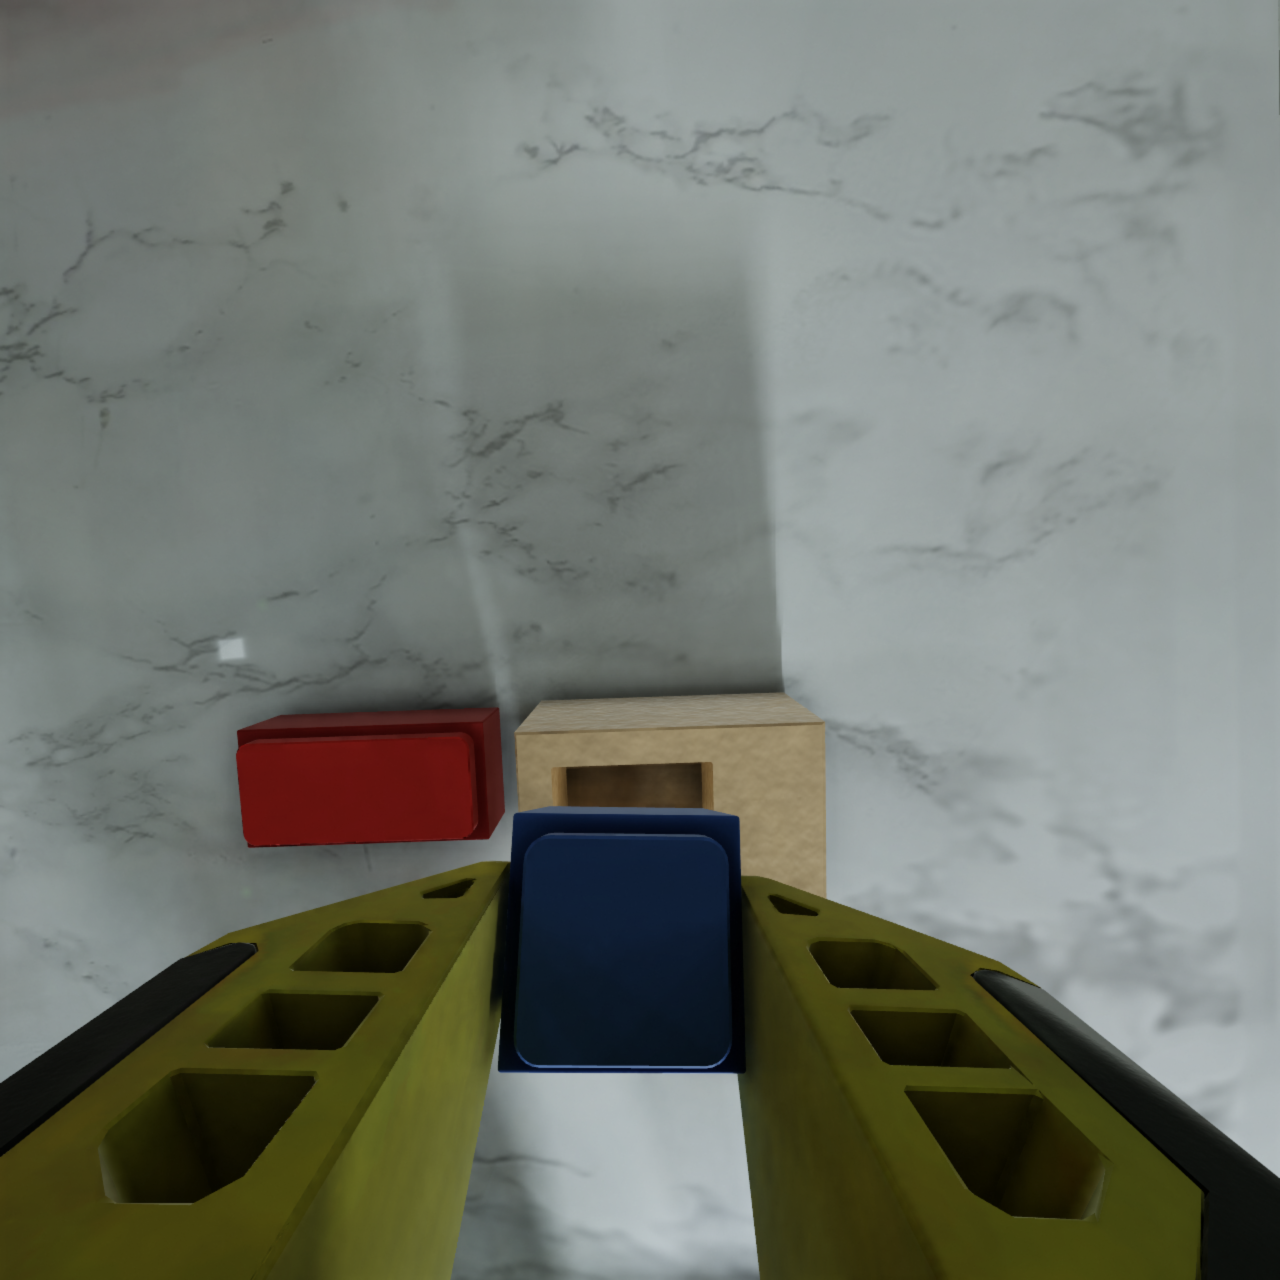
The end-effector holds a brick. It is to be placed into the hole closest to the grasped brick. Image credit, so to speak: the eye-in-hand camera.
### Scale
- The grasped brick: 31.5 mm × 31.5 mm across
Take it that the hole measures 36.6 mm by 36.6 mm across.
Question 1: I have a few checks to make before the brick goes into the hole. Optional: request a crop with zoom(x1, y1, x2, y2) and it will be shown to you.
zoom(340, 520, 930, 1110)
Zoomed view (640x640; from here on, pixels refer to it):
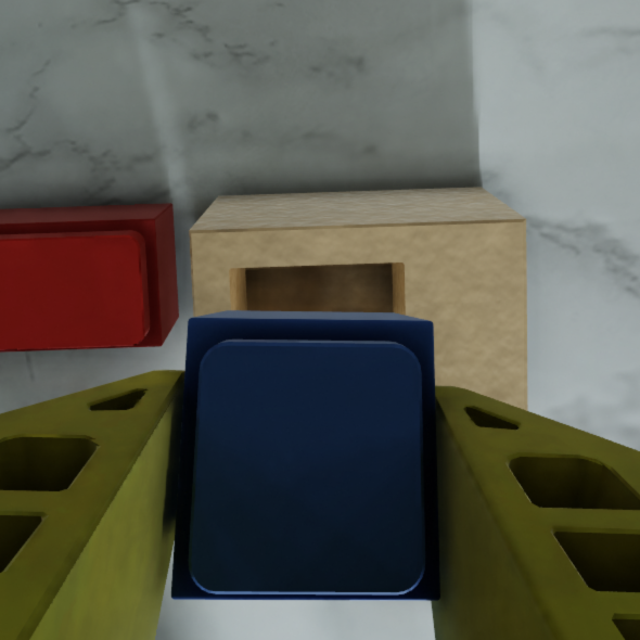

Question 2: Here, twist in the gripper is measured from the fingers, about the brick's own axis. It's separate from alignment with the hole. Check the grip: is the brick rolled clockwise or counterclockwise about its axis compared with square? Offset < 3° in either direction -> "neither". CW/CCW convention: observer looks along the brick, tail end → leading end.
neither
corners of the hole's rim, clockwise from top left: (228, 268), (404, 262), (408, 430), (236, 436)
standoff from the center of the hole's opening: 20.9 mm
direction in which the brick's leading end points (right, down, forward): [-0.02, 0.24, 0.97]
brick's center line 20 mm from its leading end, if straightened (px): (306, 470)

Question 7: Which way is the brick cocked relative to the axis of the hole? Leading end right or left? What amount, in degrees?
1° left
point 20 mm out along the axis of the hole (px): (319, 396)
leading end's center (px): (309, 402)
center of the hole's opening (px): (319, 350)

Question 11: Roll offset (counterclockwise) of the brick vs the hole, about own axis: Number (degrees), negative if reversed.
-3
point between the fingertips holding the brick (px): (307, 393)
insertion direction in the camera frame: [0.00, -0.09, 1.00]

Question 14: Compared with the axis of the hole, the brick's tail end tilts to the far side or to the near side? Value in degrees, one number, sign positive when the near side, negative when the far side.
19

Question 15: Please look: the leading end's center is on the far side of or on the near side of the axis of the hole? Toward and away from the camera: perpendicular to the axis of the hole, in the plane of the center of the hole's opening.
far side
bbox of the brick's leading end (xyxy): [215, 310, 398, 501]
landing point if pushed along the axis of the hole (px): (311, 353)
